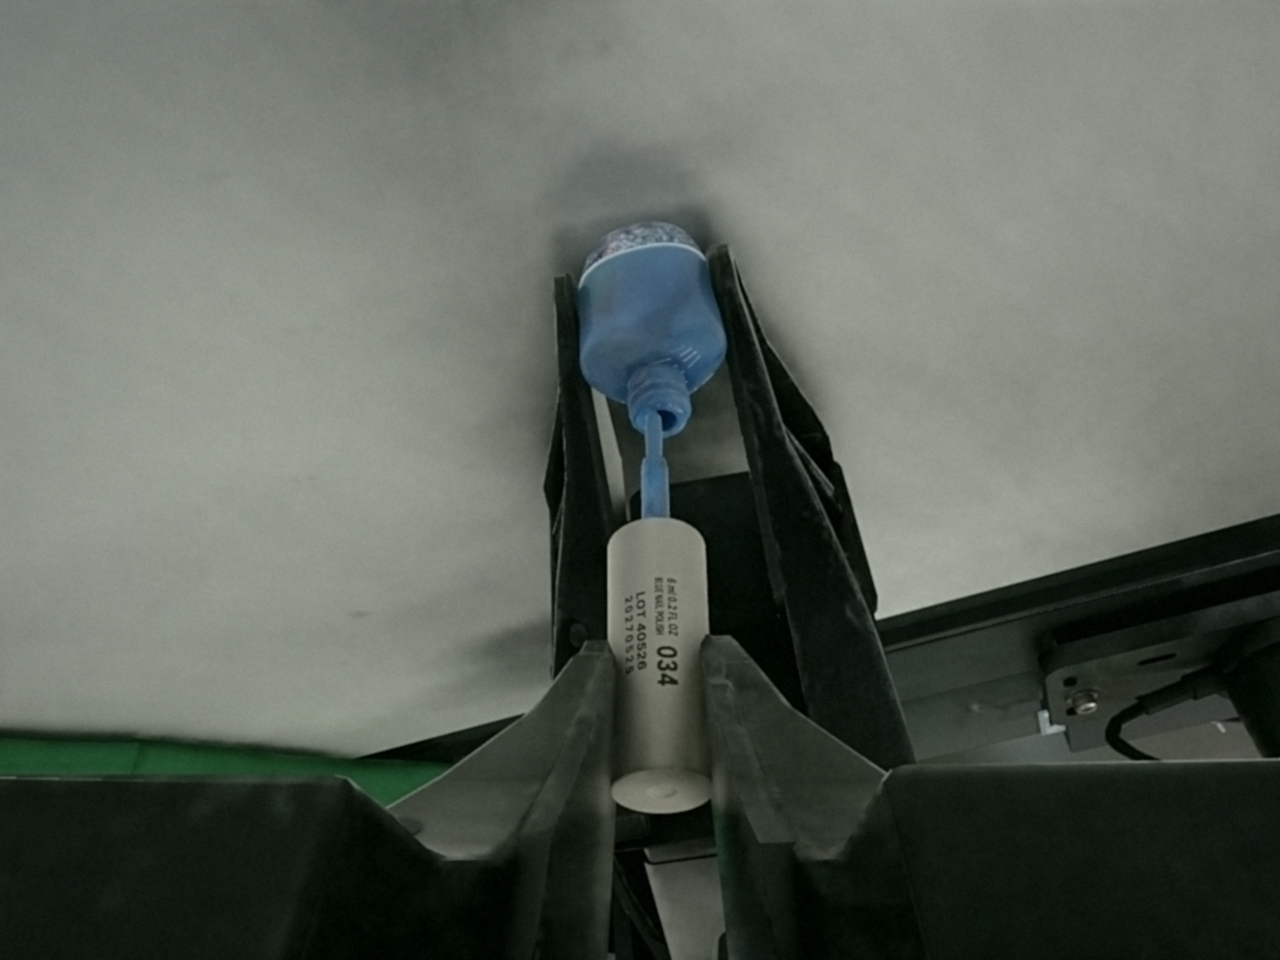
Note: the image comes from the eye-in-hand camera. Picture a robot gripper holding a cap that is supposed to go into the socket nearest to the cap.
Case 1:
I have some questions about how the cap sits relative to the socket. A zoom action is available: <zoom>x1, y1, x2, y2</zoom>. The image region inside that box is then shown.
<zoom>550, 350, 750, 550</zoom>
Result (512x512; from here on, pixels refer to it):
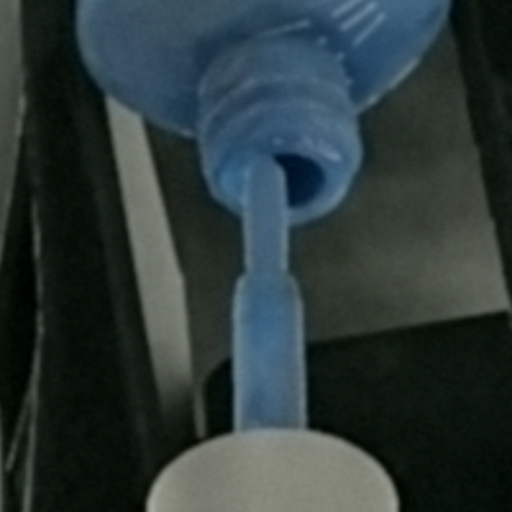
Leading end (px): (264, 161)
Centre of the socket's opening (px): (284, 182)
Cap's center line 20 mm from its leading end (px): (268, 352)
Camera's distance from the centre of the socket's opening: 18.5 cm
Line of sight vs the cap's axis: 43°
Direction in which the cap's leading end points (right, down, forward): [-0.01, -0.73, 0.68]
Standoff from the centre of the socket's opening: 1.5 mm
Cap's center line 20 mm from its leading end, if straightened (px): (290, 364)
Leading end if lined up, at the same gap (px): (286, 196)
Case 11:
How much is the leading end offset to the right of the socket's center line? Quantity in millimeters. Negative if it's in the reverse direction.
-1.4
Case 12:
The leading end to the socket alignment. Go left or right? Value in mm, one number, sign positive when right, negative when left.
+1.4
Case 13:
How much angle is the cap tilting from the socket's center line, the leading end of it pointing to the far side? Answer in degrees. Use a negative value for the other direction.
+5
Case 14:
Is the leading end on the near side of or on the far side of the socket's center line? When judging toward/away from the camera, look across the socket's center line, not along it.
Near side
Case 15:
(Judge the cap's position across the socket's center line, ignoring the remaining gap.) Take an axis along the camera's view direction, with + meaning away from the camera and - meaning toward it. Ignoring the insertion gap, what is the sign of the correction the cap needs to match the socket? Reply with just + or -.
+
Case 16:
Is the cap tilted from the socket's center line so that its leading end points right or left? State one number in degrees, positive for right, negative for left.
+4
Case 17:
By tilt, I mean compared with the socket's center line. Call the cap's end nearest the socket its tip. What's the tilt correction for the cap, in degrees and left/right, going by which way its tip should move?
4° left
